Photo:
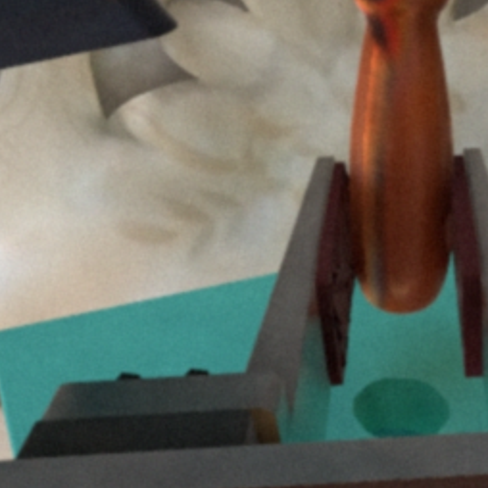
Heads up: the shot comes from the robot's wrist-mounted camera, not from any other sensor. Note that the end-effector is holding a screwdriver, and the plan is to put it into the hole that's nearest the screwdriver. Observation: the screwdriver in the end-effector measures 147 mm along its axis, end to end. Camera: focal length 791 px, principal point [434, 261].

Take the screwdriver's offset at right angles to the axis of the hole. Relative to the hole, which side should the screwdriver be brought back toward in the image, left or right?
Right
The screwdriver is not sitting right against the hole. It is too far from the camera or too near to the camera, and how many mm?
Too near to the camera, by 3 mm.
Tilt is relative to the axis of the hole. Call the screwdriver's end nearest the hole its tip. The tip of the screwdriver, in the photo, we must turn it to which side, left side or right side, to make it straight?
left
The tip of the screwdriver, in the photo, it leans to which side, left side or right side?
right
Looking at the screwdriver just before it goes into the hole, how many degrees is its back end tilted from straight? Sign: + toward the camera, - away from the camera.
-6°
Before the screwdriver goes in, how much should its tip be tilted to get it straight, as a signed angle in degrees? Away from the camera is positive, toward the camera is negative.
+6°
